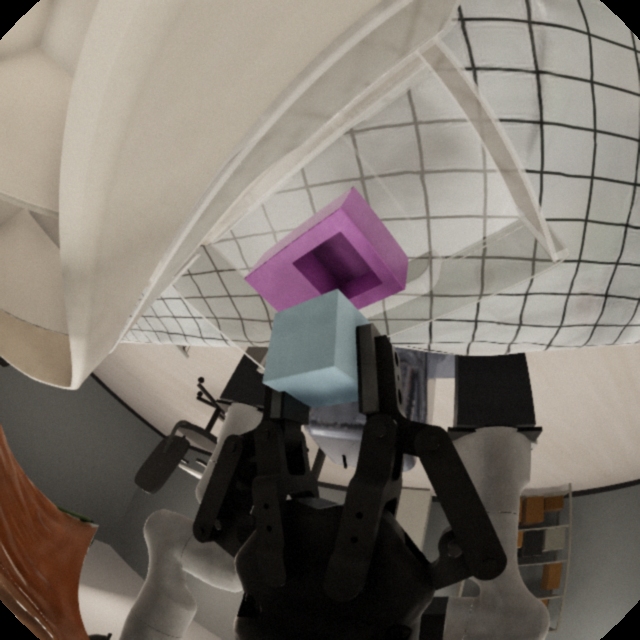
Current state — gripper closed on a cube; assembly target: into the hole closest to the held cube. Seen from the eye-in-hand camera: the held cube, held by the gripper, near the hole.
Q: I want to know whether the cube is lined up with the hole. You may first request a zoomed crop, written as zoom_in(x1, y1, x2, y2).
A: zoom_in(220, 160, 490, 430)
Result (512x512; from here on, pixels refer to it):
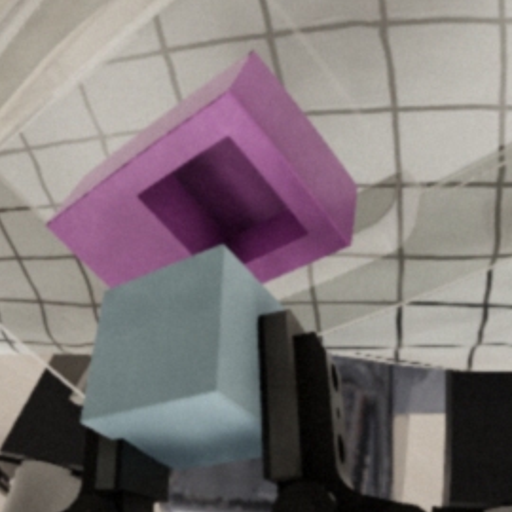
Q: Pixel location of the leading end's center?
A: [202, 305]
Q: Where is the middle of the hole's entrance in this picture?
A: [220, 213]
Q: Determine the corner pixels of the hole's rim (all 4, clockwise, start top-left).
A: [136, 195], [228, 134], [309, 233], [214, 278]
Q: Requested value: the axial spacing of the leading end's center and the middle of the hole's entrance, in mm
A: 32.8
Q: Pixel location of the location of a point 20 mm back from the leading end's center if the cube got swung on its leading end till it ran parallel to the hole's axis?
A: [177, 367]
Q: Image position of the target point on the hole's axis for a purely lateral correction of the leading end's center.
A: [187, 290]
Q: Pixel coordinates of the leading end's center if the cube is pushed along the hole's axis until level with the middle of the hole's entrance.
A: [233, 227]
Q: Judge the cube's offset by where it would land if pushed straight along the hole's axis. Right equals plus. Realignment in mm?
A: -4.9 mm
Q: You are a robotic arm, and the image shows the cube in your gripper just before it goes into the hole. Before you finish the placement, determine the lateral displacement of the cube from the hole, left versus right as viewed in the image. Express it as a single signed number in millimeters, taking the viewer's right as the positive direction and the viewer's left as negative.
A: +4.9 mm
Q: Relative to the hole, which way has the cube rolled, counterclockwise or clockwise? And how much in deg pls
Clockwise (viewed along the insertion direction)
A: 8.8 degrees clockwise
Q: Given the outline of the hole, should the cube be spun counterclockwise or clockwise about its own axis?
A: Counterclockwise
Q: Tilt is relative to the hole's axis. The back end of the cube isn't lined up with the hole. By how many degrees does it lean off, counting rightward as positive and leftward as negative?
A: +14.7°
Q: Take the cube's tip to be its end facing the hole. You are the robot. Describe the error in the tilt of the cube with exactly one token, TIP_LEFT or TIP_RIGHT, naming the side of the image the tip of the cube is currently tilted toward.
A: TIP_LEFT
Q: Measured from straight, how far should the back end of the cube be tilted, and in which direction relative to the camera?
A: 6.0°, toward the camera
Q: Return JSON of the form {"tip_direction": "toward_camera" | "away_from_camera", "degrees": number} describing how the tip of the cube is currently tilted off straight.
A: {"tip_direction": "toward_camera", "degrees": 6.0}
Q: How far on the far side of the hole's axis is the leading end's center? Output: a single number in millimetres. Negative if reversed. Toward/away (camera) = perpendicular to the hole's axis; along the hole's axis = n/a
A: 3.0
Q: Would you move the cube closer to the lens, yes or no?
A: Yes
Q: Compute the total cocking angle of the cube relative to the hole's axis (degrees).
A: 15.8
